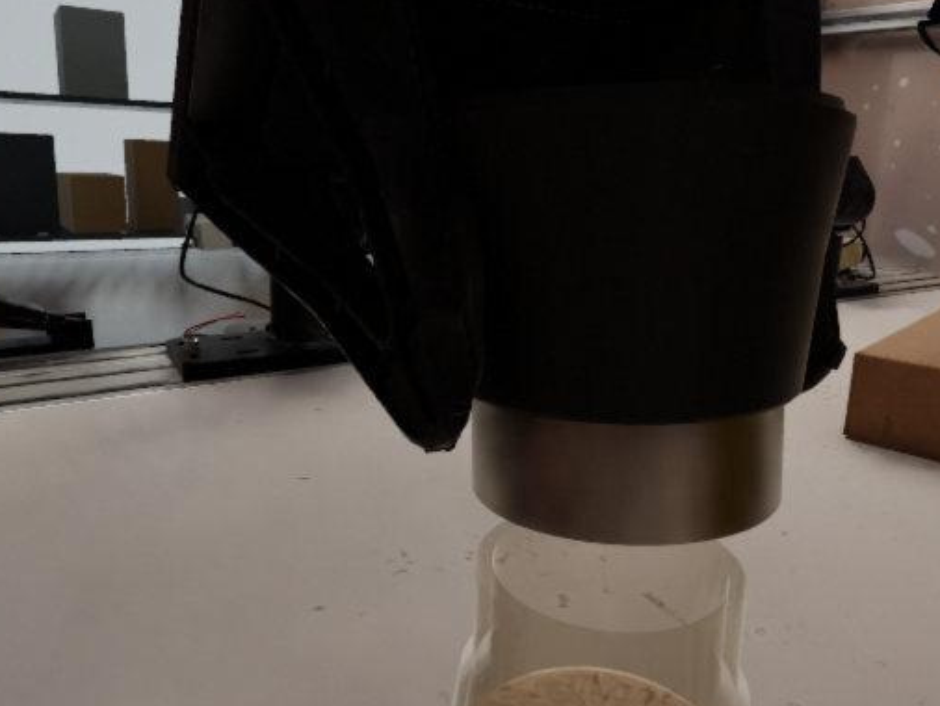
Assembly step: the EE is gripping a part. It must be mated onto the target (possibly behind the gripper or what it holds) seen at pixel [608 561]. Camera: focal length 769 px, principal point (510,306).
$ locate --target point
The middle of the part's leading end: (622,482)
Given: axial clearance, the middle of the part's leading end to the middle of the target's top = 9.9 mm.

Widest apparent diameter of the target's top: 274 px
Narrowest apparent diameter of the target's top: 138 px
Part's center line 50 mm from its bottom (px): (625,156)
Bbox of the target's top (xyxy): [475, 503, 747, 644]
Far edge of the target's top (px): (613,504)
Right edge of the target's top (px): (747,577)
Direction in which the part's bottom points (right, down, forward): [0.01, 0.99, 0.12]
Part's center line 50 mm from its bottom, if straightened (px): (643,155)
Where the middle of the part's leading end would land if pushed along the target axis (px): (618,541)

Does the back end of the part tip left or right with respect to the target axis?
Left

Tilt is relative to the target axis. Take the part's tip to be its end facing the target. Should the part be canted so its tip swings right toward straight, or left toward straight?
Left

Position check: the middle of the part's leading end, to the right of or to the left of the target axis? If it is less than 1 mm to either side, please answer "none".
Right

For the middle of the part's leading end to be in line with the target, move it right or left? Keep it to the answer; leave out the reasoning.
Left

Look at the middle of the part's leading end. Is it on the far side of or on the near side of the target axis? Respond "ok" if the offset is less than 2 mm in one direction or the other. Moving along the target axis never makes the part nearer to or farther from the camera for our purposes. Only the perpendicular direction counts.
Far side

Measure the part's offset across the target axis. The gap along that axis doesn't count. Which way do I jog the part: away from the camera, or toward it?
toward

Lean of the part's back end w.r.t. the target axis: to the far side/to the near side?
Far side

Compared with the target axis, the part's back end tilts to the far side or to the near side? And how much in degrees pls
Far side, 4°
